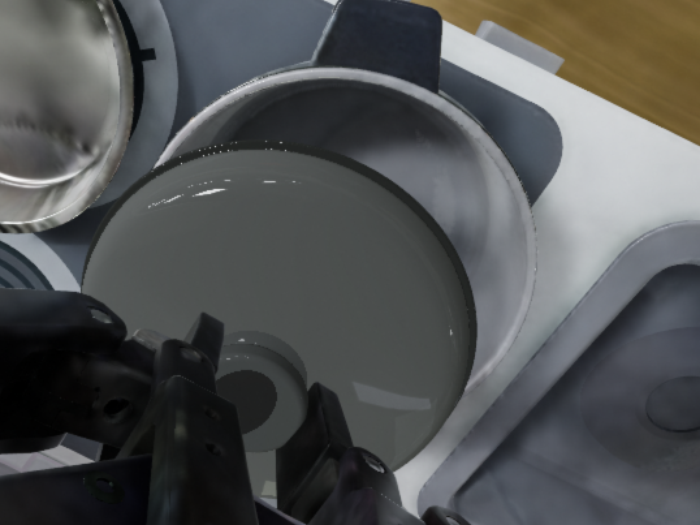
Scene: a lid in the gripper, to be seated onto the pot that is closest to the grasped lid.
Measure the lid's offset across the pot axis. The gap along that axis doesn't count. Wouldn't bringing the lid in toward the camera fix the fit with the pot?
Yes
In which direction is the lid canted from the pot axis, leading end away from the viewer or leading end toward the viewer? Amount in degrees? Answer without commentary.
1.0 degrees toward
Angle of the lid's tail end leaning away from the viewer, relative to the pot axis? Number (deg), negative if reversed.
1.0
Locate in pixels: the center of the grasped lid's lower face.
[267, 336]
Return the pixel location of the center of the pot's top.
[320, 280]
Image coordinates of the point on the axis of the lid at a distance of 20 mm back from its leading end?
[255, 373]
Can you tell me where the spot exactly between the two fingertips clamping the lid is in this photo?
[251, 381]
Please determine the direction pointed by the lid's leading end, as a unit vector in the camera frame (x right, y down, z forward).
[0.20, -0.46, 0.87]
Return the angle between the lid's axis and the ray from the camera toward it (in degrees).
33.2
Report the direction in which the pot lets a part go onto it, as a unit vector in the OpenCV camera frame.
[0.20, -0.44, 0.88]
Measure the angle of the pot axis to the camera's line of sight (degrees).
25.5
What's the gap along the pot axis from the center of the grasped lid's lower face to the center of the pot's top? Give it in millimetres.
12.8 mm
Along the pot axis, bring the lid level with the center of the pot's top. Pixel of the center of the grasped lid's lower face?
[274, 316]
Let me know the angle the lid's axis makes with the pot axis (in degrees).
1.2
